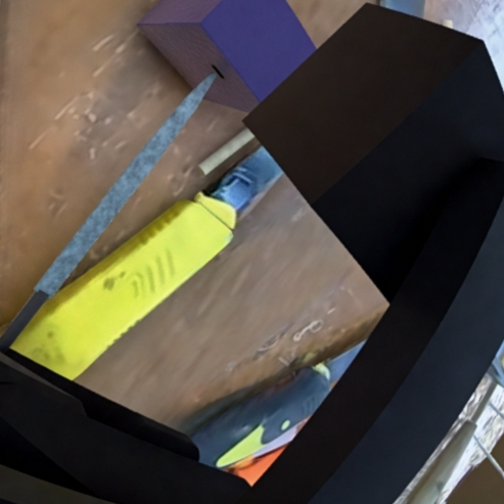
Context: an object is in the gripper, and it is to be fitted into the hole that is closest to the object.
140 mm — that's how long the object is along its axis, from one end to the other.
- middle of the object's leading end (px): (214, 73)
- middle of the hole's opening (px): (217, 71)
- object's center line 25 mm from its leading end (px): (164, 136)
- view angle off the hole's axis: 71°
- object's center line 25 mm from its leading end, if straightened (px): (160, 133)
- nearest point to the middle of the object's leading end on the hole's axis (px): (215, 74)
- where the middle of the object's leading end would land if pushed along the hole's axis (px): (216, 71)
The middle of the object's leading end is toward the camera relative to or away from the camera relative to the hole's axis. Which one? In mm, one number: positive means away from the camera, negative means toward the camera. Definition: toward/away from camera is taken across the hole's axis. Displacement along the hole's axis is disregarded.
0.3
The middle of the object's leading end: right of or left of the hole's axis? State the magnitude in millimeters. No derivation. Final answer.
0.5 mm left
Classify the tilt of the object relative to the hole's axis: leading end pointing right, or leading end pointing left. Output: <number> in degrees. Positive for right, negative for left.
-4
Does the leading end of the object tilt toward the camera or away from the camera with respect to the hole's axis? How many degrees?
1° toward
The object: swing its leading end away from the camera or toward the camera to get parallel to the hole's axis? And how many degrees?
1° away
